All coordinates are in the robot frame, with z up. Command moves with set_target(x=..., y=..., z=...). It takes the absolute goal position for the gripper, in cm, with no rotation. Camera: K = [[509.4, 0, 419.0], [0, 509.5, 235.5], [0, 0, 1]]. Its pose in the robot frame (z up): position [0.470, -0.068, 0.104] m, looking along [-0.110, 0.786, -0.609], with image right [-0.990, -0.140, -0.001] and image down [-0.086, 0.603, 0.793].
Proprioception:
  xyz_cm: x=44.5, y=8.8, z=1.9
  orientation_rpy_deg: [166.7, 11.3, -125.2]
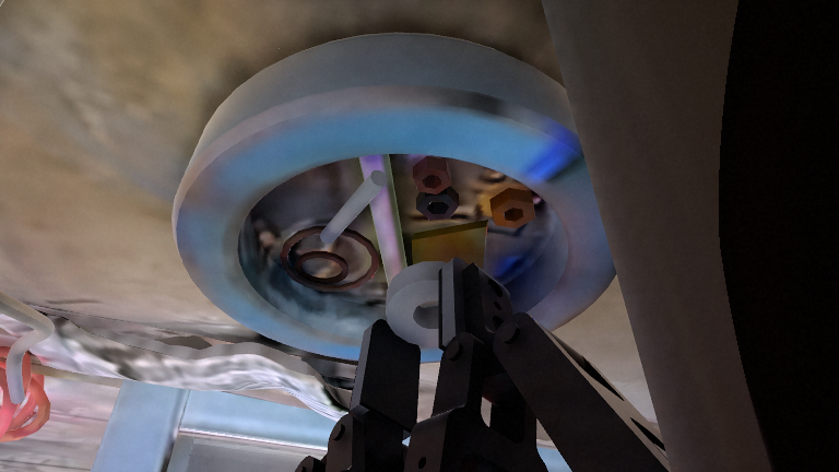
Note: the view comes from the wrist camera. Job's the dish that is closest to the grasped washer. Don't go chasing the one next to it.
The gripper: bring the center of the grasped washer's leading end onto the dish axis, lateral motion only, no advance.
set_target(x=45.5, y=9.0, z=1.9)
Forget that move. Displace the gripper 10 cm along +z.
set_target(x=44.5, y=8.8, z=11.9)
